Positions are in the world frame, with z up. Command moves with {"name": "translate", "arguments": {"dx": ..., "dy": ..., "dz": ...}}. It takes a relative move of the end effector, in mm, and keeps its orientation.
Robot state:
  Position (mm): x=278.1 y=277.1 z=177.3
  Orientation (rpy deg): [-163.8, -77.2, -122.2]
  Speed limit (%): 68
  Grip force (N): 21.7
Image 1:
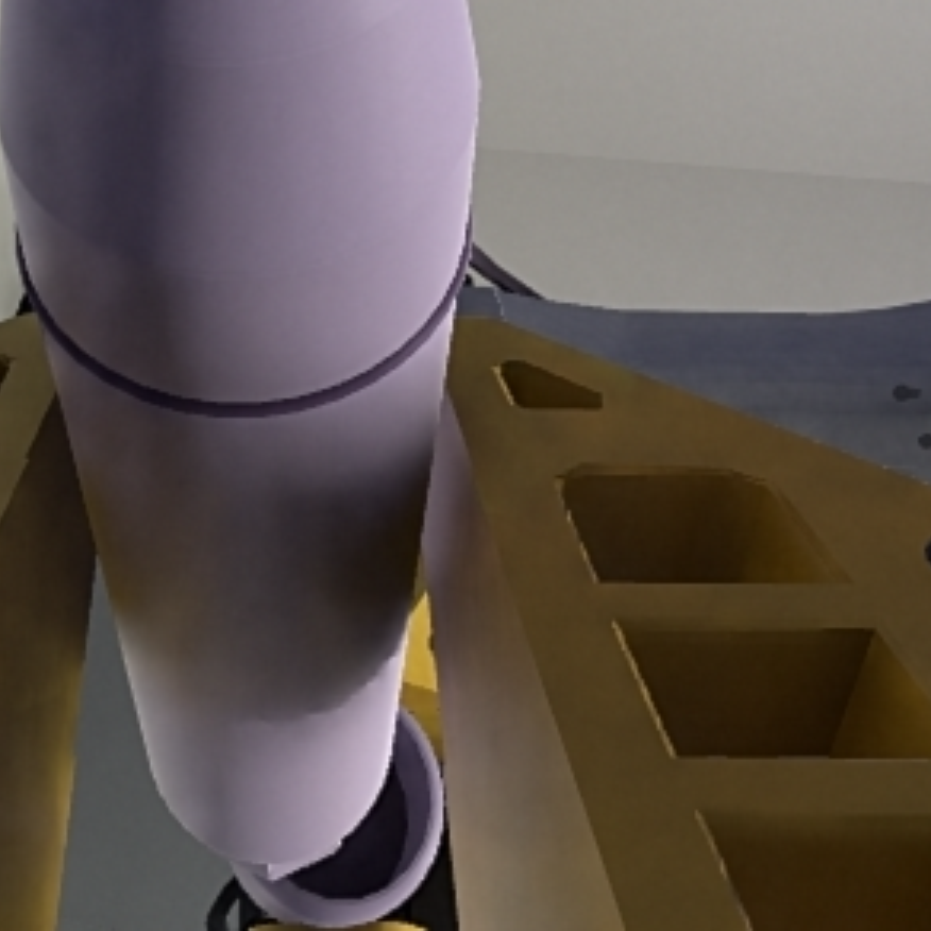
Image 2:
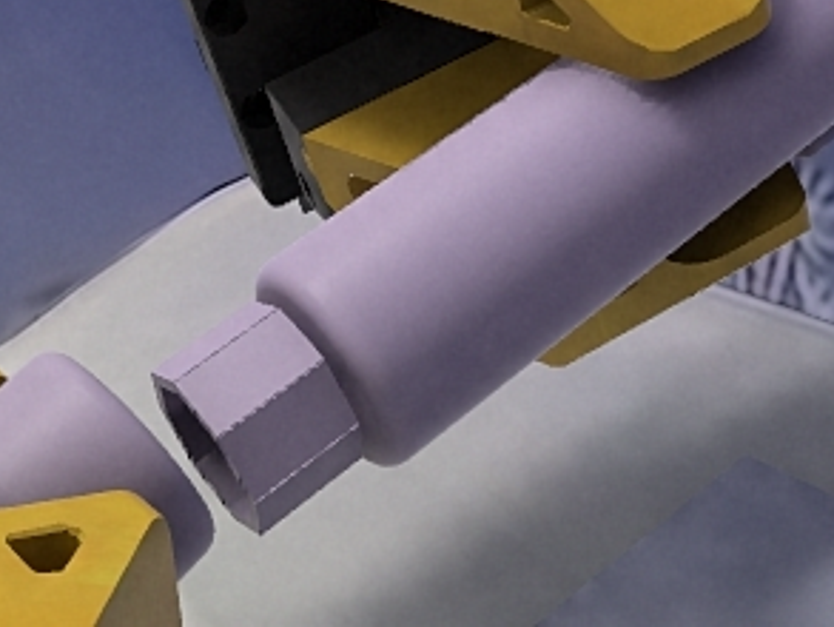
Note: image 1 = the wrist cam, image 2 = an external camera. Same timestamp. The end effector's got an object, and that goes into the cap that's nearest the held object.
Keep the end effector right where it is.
{"name": "translate", "arguments": {"dx": 0.0, "dy": 0.0, "dz": 0.0}}
